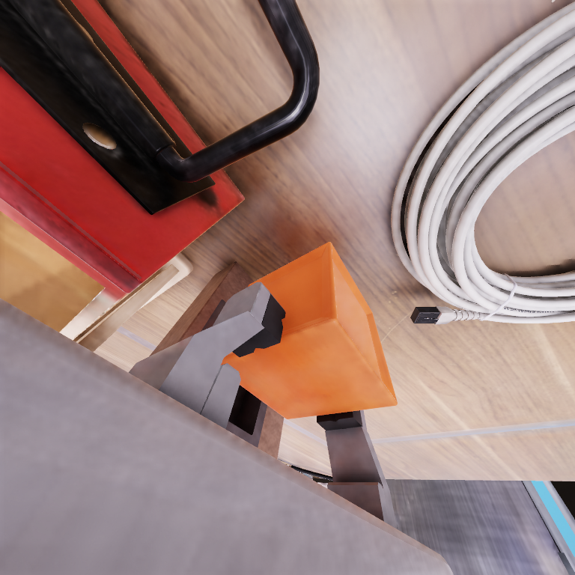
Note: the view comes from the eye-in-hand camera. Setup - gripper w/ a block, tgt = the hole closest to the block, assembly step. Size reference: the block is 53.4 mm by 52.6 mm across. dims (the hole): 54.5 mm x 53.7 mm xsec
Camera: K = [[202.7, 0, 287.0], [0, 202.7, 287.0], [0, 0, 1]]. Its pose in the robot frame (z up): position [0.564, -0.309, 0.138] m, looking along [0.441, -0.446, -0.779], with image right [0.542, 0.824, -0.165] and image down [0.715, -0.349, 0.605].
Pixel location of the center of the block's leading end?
[265, 346]

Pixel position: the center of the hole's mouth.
[237, 369]

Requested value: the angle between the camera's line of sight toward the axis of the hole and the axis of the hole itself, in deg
43.1

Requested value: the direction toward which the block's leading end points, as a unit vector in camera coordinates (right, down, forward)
[-0.81, 0.39, 0.43]

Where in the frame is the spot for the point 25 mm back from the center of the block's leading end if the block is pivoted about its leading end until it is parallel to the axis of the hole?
[304, 334]

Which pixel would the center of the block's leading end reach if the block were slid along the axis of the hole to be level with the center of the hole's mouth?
[228, 358]

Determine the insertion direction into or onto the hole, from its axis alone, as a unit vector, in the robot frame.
[0.03, -1.00, 0.00]

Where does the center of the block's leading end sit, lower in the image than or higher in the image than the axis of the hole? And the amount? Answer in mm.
7.7 mm higher

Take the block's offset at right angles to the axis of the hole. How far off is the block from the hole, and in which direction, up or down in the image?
7.7 mm up

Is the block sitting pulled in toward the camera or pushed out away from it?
Pulled in toward the camera, 6.0 mm.

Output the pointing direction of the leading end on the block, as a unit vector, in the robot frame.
[0.03, -1.00, 0.03]

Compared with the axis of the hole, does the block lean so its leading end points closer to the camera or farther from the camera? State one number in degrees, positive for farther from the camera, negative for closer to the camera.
-1.3

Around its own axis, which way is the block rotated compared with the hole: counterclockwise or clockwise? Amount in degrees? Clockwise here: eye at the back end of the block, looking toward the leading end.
0.5° counterclockwise

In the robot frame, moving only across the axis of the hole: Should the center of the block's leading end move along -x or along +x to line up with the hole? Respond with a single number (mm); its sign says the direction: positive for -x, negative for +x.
-9.6
